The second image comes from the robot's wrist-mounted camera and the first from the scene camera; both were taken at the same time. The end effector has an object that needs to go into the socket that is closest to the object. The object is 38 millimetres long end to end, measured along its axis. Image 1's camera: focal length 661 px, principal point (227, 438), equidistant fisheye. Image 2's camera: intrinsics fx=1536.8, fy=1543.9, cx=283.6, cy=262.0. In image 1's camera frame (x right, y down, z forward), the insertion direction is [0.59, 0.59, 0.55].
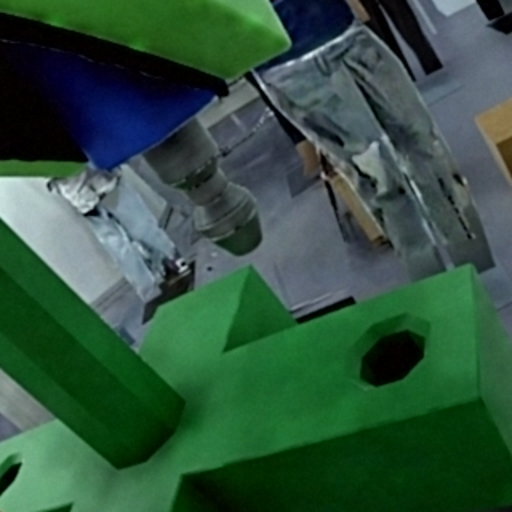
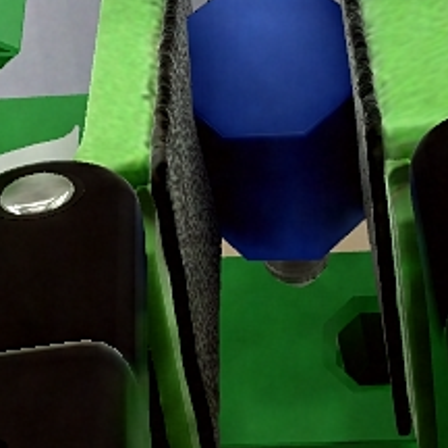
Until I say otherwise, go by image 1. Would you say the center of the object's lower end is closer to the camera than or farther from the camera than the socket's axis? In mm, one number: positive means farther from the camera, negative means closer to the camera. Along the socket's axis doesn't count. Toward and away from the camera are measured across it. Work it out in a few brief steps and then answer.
Image 1: leading end at (249, 247), socket at (387, 349)
Image 2: leading end at (298, 271), socket at (374, 343)
Let g be the gap along the axis, d the offset away from image 1's camera, and s the offset to the right in image 1
s ≈ -5.8 mm
In image 1 it looks 18.0 mm out along the axis: 0.8 g + 0.59 d + 0.03 s = 18.0
In image 2 it looks 8.6 mm out along the axis: 0.4 g + 0.87 d + 0.3 s = 8.6
Solving: g = 21.1 mm, d = 2.2 mm
Final answer: 2.2
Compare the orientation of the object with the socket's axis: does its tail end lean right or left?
Right
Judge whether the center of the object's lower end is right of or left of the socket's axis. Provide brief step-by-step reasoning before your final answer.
Leading end at (249, 247), socket at (387, 349)
Gap along the axis ≈ 20.8 mm
Pushed straight in, it lands at (343, 367)
Its miss has a component of 46.2 px left
Scale that way ≈ 7.89 px/mm
Offset = 46.2 / 7.89 = 5.9 mm
Final answer: Left
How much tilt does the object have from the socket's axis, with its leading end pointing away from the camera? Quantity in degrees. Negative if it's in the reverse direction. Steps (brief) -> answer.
Leading end at (249, 247)
20 mm back along its center line: (143, 102)
If it were straight, that would be at (134, 109)
The difference has a component of 0.1 px farther from the camera
At about 1.2 px/mm, that's 0.1 / 1.2 = 0.1 mm
Its tail end leans asin(0.1 / 20) = 0° that way
Final answer: 0
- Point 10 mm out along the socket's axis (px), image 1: (347, 292)
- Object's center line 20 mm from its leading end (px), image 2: (283, 170)
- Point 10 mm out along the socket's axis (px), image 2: (367, 306)
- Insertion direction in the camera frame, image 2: [0.13, 0.44, 0.89]
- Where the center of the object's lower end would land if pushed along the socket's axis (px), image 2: (320, 350)
